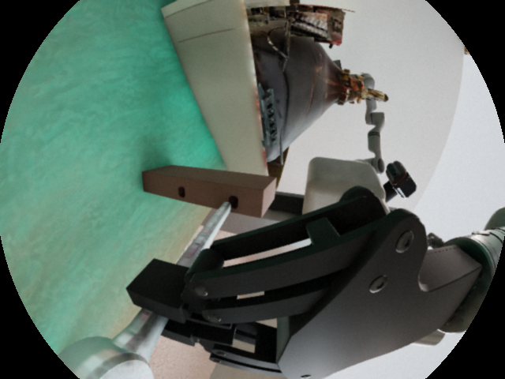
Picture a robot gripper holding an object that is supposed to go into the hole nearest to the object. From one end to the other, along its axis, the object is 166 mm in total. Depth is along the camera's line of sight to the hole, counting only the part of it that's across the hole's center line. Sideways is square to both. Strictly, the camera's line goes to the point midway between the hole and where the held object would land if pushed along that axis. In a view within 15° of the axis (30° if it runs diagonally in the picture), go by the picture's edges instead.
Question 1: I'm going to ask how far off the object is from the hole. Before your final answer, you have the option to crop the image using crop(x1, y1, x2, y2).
crop(170, 160, 270, 260)
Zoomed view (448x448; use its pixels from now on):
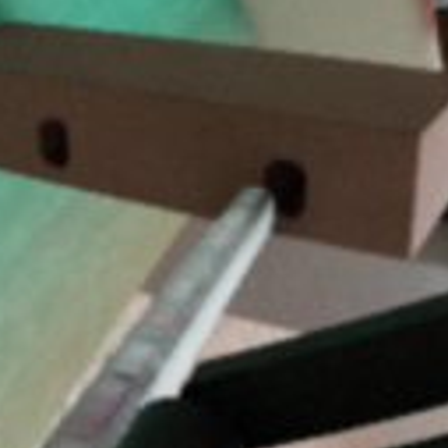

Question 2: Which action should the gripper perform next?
Swing the object's back end 7.2° toward the top of the picture and 10.8° away from the viewer, pivoting on its leading end. Move the object 5.5 mm toward the viewer. Then slide it straight in.
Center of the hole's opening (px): [284, 188]
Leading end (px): [257, 208]
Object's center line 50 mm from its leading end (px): [176, 328]
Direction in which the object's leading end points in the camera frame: [0.09, -0.24, 0.97]
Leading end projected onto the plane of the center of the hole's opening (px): [265, 202]
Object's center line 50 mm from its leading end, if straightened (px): [107, 324]
